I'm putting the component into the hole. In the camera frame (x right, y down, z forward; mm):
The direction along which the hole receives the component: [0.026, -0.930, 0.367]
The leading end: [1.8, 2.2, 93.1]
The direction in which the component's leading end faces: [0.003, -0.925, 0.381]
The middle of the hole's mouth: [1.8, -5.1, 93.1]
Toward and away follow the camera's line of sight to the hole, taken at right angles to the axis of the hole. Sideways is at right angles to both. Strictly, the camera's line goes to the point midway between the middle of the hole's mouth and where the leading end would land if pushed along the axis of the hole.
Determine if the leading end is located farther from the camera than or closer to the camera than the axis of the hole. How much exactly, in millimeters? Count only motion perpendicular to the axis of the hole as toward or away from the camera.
3 mm farther
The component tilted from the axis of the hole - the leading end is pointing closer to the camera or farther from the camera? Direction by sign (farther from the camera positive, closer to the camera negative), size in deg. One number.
1
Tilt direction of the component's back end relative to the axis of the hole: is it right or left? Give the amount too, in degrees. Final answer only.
1° right
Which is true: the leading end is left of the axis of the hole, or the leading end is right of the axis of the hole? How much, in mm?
0 mm
